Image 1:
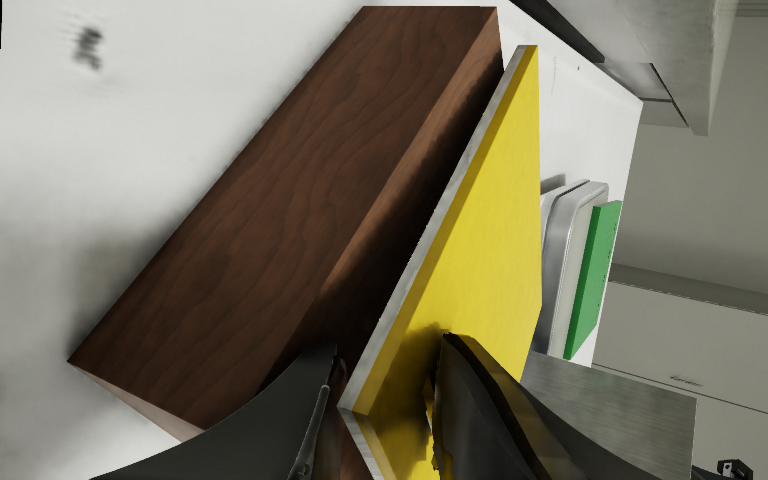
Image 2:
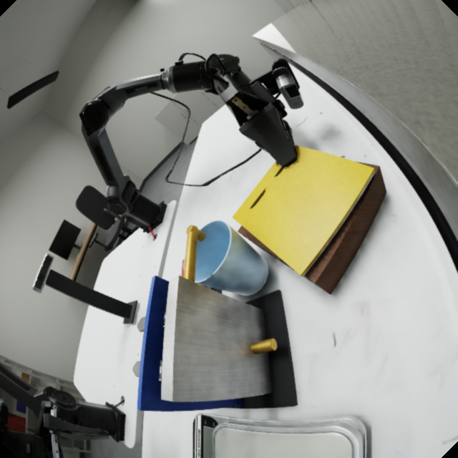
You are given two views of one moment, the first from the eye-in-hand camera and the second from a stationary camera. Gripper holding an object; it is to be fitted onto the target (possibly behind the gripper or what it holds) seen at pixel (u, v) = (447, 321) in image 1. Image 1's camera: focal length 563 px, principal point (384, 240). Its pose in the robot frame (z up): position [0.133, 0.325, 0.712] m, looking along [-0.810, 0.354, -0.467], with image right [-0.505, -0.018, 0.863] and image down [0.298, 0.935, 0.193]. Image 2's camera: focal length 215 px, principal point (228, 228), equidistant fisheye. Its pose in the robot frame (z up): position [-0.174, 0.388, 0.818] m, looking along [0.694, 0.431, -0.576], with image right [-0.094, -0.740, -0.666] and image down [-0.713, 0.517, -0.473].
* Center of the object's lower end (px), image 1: (475, 330)
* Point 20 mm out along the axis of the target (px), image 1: (510, 339)
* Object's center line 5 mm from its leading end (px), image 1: (491, 334)
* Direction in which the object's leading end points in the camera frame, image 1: [-0.90, -0.15, 0.41]
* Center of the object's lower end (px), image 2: (298, 197)
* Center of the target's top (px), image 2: (302, 201)
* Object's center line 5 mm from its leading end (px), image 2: (296, 195)
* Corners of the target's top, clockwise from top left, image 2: (290, 153), (380, 165), (315, 283), (236, 231)
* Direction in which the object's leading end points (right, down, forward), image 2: [0.64, 0.43, 0.64]
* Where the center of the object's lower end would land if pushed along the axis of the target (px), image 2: (301, 202)
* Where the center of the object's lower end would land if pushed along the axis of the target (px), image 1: (448, 322)

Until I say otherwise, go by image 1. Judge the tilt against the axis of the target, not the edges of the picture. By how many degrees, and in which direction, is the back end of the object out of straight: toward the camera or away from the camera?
3°, away from the camera

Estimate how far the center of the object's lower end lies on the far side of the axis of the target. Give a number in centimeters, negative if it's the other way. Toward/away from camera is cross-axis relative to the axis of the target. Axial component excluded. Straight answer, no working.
0.1

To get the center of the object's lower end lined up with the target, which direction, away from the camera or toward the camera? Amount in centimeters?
0.1 cm toward

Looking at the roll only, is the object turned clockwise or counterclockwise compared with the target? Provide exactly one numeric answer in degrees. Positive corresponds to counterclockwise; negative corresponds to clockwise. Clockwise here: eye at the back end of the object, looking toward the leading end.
-6

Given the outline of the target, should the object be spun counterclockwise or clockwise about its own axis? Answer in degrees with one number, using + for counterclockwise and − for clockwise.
6

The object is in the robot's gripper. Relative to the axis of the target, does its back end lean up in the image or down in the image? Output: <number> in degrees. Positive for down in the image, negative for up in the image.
-3
